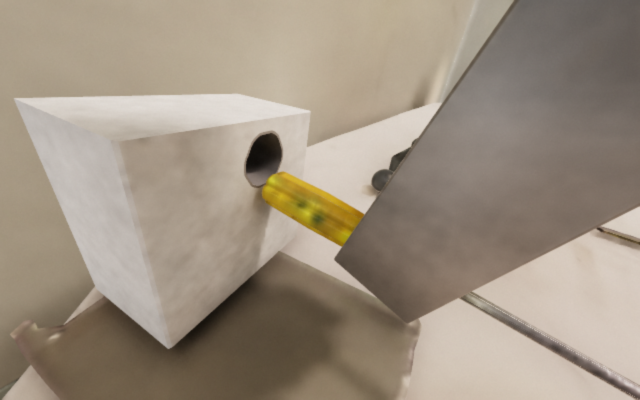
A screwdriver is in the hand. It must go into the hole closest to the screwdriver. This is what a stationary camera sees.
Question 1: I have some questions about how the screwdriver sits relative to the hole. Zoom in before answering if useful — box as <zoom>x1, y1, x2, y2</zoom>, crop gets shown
<zoom>200, 70, 370, 240</zoom>
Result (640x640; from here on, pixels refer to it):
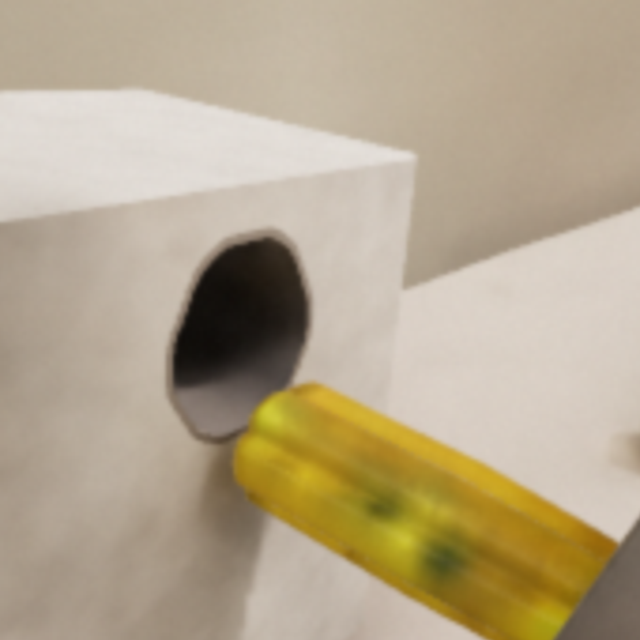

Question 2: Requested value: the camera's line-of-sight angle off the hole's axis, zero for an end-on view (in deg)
55

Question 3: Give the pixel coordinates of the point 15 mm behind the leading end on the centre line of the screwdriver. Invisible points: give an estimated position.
(401, 511)

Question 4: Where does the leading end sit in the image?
(271, 437)

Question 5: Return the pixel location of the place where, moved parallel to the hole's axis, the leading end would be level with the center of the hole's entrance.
(249, 429)

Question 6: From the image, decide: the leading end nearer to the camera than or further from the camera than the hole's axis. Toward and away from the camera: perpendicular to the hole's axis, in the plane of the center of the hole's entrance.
further

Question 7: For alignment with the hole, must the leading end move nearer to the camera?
yes

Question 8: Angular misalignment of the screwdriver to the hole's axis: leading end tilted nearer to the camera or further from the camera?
further

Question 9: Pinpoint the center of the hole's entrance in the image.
(246, 343)

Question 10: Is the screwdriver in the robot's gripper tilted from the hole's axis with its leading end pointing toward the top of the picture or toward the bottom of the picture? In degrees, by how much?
7 degrees up

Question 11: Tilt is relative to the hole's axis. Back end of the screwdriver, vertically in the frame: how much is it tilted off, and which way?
7°, down

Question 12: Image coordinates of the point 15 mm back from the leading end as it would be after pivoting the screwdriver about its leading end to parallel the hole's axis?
(414, 493)

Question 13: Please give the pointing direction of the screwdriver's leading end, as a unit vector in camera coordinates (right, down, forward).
[-0.81, -0.43, 0.40]
